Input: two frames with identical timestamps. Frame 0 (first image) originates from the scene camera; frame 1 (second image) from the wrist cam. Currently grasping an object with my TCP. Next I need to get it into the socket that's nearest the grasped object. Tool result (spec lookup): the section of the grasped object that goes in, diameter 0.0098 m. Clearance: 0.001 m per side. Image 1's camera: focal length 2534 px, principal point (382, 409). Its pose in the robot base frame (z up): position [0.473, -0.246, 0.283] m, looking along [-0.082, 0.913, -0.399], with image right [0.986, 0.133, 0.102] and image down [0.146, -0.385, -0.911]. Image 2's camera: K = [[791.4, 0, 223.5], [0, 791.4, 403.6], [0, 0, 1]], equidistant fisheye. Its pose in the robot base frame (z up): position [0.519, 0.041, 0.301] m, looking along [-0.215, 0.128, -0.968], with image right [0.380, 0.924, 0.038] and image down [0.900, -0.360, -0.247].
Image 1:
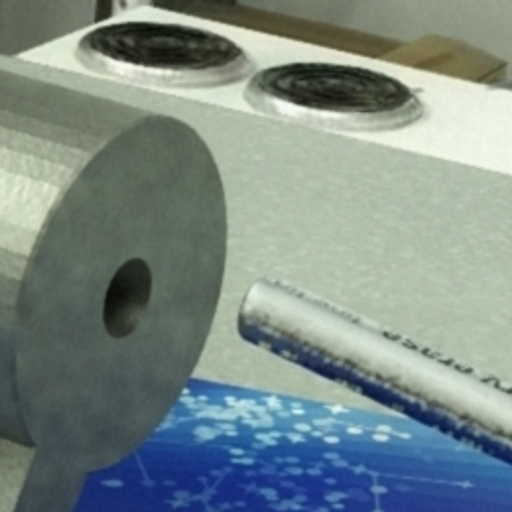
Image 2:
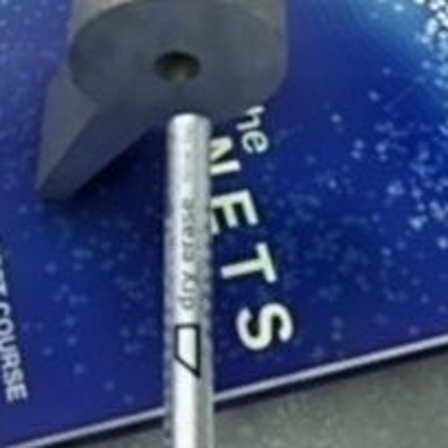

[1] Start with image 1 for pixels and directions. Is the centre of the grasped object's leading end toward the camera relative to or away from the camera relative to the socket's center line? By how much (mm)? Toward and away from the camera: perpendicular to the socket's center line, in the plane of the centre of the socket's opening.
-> away, 2 mm
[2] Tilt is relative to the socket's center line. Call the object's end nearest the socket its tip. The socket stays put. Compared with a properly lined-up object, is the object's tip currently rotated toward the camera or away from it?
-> The tip is rotated 4° toward the camera.
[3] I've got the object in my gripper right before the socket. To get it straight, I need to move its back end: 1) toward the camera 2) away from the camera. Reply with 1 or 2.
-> 1
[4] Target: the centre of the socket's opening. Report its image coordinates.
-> (127, 298)
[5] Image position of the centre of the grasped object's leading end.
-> (254, 305)
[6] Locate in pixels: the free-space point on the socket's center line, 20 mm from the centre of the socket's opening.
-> (246, 336)
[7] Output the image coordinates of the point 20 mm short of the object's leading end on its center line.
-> (376, 361)
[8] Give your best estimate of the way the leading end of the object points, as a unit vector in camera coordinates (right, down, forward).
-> [-0.85, -0.40, 0.35]
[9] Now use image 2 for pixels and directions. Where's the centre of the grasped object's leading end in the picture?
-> (189, 123)
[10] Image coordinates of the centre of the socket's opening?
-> (176, 67)
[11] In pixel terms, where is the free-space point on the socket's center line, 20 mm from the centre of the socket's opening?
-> (174, 135)
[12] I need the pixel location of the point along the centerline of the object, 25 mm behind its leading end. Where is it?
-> (188, 227)
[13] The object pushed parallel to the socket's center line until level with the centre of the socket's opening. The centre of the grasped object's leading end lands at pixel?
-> (190, 58)
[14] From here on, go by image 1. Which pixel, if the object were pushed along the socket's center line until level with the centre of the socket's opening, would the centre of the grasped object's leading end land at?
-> (142, 270)
